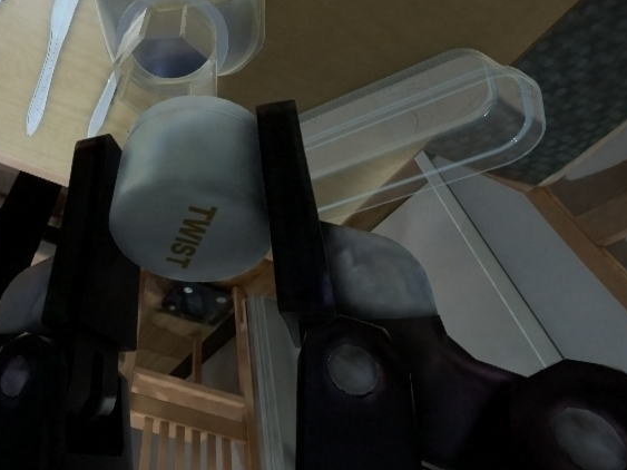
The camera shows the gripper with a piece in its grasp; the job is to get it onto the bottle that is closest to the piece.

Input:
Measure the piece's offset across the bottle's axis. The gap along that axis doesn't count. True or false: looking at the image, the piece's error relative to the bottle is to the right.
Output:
True
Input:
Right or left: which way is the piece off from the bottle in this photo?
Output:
It's off to the right.
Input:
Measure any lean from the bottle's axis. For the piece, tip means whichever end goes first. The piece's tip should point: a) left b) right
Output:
a
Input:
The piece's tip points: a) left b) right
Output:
b
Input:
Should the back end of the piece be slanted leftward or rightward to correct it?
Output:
It should be slanted rightward.
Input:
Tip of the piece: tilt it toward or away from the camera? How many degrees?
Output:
Away, 3°
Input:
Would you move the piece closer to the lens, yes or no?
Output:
Yes
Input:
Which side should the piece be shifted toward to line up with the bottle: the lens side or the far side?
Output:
the lens side
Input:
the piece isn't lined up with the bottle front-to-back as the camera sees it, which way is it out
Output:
back, away from the camera
